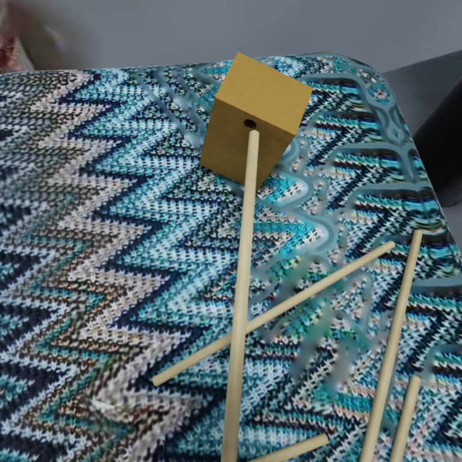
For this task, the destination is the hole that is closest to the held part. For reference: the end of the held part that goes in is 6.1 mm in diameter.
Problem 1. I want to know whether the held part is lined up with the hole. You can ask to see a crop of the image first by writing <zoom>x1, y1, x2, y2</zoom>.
<zoom>200, 100, 300, 200</zoom>
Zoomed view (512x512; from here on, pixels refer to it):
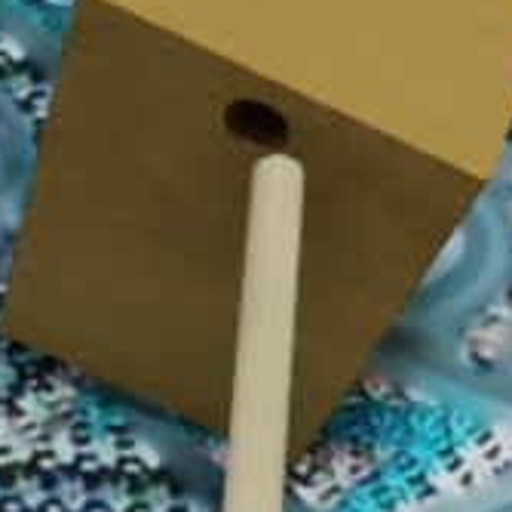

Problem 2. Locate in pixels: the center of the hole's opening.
[256, 125]

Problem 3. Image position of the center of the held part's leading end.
[279, 166]

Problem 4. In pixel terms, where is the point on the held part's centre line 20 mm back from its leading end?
[267, 308]

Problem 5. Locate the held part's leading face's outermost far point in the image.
[272, 182]

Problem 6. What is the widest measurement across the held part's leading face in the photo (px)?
51

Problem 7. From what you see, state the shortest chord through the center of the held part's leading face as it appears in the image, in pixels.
34

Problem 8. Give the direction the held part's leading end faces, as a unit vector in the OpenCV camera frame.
[0.09, -0.91, 0.40]

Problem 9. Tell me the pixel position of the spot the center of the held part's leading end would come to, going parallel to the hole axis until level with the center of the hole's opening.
[296, 125]

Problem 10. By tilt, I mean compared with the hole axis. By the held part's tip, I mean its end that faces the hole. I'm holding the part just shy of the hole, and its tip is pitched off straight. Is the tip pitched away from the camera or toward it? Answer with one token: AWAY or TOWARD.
AWAY

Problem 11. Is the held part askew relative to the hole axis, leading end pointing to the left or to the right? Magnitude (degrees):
15 degrees left

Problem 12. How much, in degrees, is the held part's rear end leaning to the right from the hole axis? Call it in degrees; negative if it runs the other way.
+15

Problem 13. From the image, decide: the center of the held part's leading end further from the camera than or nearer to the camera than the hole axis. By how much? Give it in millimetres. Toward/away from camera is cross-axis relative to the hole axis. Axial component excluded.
3.2 mm nearer

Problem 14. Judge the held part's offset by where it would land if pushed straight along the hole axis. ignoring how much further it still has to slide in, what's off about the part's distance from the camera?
it's too close

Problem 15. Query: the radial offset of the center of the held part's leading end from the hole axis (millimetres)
5.4
